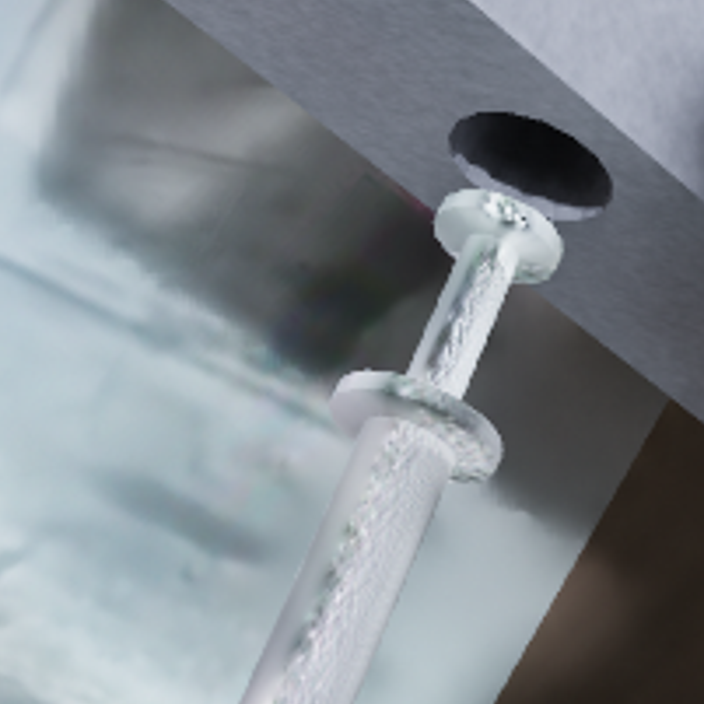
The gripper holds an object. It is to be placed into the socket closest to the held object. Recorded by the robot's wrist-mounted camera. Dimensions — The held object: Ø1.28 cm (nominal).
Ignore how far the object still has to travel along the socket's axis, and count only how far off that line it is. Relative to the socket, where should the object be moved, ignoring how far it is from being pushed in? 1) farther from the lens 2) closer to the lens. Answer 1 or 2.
1

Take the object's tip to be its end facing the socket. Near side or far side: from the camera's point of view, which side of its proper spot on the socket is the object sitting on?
Near side

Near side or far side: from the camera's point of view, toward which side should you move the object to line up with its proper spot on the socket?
Far side
